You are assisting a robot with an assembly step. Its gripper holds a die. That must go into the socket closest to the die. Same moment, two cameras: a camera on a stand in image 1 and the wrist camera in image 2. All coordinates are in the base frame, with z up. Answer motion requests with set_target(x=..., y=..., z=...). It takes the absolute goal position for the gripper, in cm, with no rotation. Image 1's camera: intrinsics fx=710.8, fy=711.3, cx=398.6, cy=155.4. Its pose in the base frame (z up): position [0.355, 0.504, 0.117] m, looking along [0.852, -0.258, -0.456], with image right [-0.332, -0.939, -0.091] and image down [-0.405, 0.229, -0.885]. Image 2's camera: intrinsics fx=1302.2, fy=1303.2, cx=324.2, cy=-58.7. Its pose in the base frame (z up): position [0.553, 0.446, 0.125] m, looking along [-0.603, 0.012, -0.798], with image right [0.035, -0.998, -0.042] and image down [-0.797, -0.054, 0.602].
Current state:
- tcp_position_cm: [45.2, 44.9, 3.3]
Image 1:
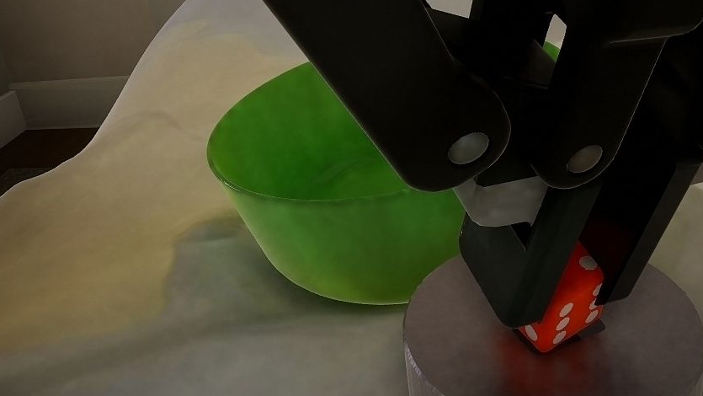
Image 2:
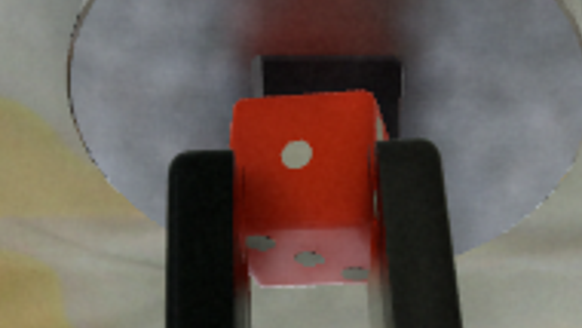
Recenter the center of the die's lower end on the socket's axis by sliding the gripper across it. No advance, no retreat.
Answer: set_target(x=45.2, y=44.8, z=3.3)
